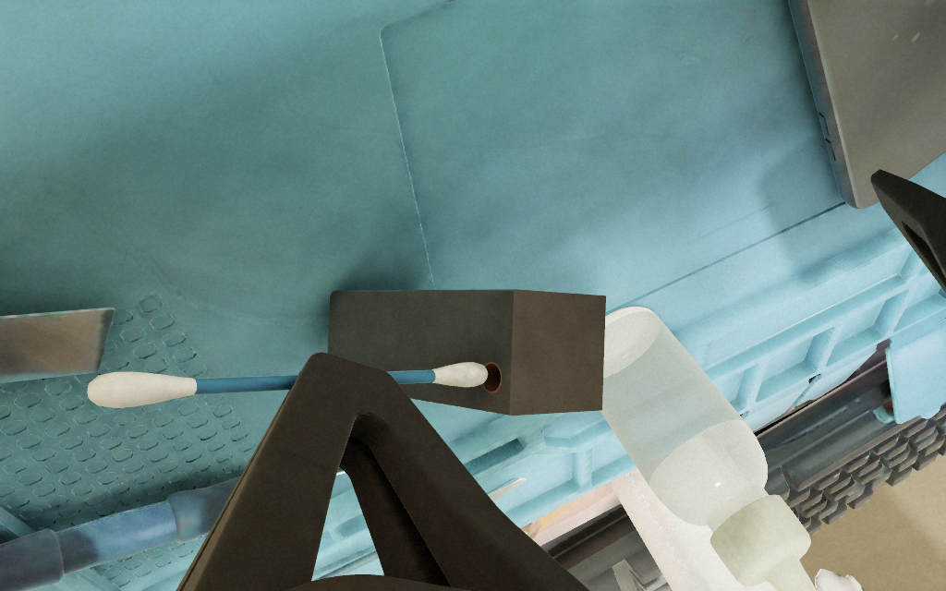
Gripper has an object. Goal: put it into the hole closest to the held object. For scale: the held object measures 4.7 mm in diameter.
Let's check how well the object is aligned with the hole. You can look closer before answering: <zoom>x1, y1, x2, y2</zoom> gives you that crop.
<zoom>350, 270, 530, 450</zoom>
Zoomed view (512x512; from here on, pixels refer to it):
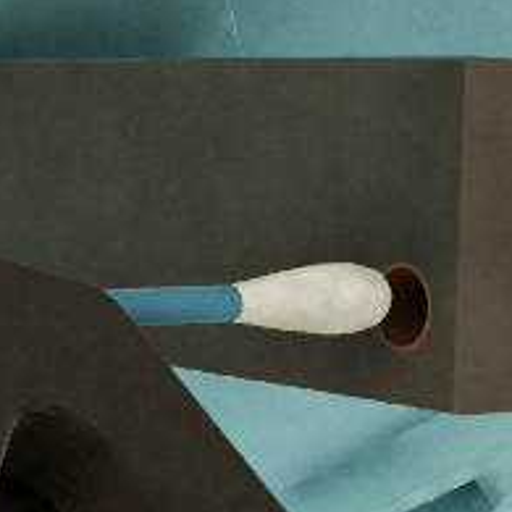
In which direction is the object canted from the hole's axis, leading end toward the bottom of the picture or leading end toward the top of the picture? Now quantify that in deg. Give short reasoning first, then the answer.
Leading end at x=382, y=296
20 mm back along its center line: x=167, y=305
If it were straight, that would be at x=142, y=300
The difference has a component of 5.5 px toward the bottom of the picture
At about 15.92 px/mm, that's 5.5 / 15.92 = 0.3 mm
Its back end leans asin(0.3 / 20) = 1° that way, so its leading end points toward the top of the picture
Answer: Up, 1°
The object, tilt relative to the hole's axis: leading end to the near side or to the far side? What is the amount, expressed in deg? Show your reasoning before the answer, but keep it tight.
If it were straight, the object would be seen about 50° from end-on
It's seen about 42° from end-on
Its back end leans 50 - 42 = 8° to the near side, so its leading end points to the far side
Answer: Far side, 8°
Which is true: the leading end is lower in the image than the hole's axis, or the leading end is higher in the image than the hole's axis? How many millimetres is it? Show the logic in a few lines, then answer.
Leading end at x=382, y=296, hole at x=401, y=307
Gap along the axis ≈ 1.7 mm
Pushed straight in, it lands at x=401, y=296
Its miss has a component of 10.7 px toward the top of the picture
Scale that way ≈ 14.49 px/mm
Offset = 10.7 / 14.49 = 0.7 mm
Answer: Higher, 0.7 mm
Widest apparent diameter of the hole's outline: 80 px
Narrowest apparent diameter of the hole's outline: 52 px
